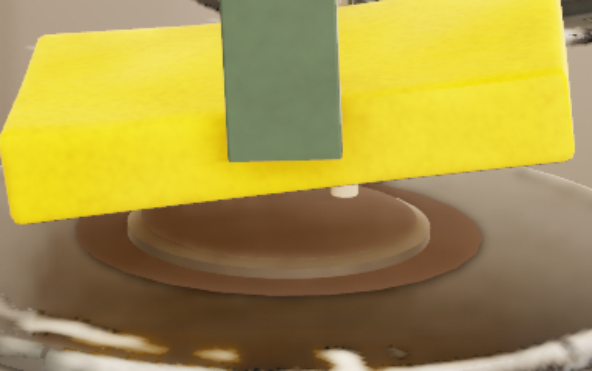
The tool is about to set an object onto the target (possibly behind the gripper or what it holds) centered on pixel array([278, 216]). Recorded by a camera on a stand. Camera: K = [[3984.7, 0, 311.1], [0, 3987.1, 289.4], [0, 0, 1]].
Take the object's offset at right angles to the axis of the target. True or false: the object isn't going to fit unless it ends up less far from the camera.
False
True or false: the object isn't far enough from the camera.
True
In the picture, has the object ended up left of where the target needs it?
No
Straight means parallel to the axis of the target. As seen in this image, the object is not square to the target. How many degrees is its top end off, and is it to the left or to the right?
9 degrees, to the left
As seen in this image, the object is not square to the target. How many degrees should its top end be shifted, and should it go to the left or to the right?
9 degrees, to the right
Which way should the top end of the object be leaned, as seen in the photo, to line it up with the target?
Right
